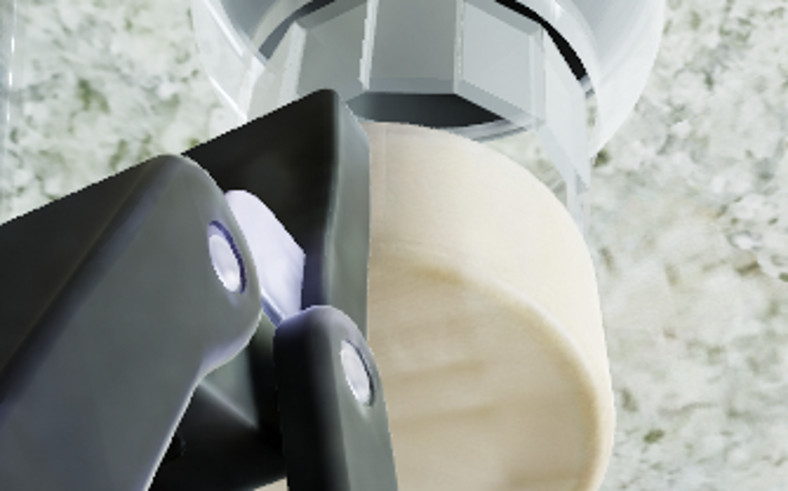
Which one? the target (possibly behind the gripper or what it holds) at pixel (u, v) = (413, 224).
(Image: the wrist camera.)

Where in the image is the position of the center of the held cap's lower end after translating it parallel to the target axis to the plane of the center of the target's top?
[382, 219]
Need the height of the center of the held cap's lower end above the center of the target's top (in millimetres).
15 mm
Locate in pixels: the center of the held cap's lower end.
[374, 302]
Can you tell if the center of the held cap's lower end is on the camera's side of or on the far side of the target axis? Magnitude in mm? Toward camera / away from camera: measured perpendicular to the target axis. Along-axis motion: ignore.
0 mm
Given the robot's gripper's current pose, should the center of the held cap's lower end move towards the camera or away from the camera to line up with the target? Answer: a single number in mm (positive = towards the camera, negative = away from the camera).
0
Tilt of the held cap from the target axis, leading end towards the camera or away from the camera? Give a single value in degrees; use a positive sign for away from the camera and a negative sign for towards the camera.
2.2
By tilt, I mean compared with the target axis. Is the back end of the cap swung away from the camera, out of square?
No
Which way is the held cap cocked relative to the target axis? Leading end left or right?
Left
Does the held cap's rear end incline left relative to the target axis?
No
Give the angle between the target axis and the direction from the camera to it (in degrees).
38.8°
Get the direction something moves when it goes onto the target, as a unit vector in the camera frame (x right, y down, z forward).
[0.05, -0.59, 0.81]
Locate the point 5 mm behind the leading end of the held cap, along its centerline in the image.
[374, 331]
